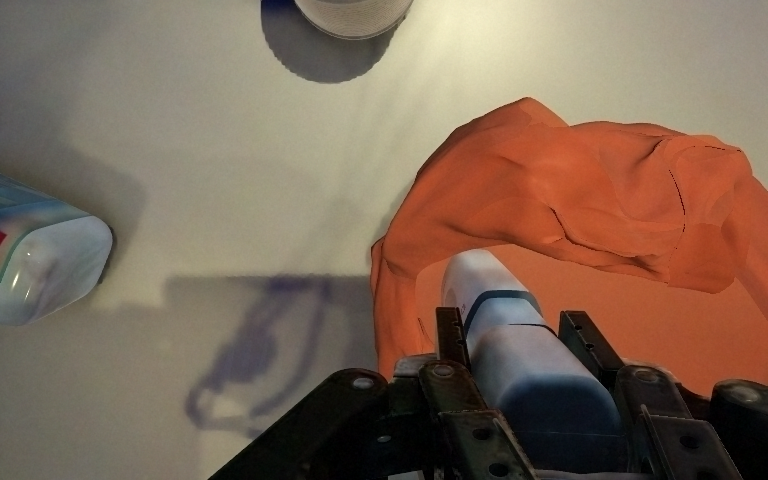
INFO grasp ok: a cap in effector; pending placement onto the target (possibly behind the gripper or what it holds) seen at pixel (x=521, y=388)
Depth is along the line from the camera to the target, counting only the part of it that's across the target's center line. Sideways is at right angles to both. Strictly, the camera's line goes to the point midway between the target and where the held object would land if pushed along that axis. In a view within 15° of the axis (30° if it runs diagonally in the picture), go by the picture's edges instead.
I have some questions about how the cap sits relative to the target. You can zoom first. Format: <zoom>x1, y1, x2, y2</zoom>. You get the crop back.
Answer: <zoom>380, 200, 660, 480</zoom>
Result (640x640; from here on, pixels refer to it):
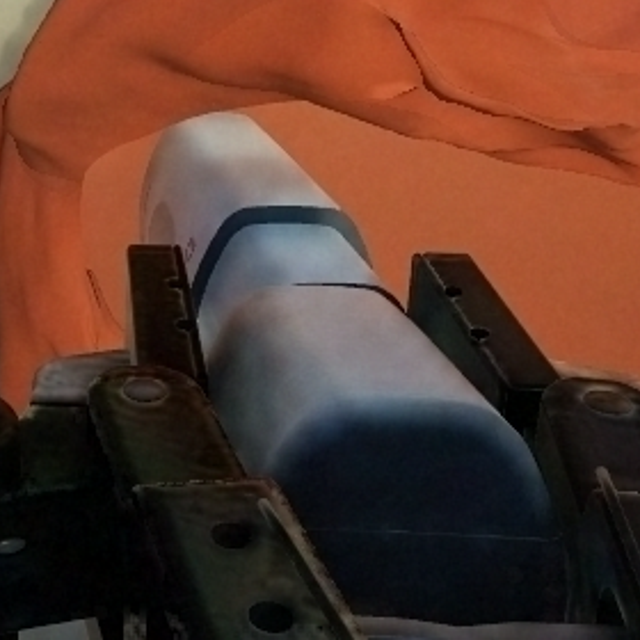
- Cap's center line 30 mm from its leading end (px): (363, 574)
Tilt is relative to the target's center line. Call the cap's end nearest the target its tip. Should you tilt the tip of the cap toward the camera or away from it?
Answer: toward
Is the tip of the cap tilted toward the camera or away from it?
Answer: away
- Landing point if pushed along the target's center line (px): (297, 441)
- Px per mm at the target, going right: 7.8
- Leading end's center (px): (307, 462)
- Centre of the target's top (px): (323, 431)
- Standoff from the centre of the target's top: 5.6 mm
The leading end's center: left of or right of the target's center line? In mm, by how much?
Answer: Left, 3.6 mm
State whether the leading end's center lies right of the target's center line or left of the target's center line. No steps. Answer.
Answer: Left
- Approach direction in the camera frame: [0.01, -0.18, 0.98]
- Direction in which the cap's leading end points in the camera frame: [0.05, -0.08, 1.00]
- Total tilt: 6°
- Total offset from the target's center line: 3.6 mm
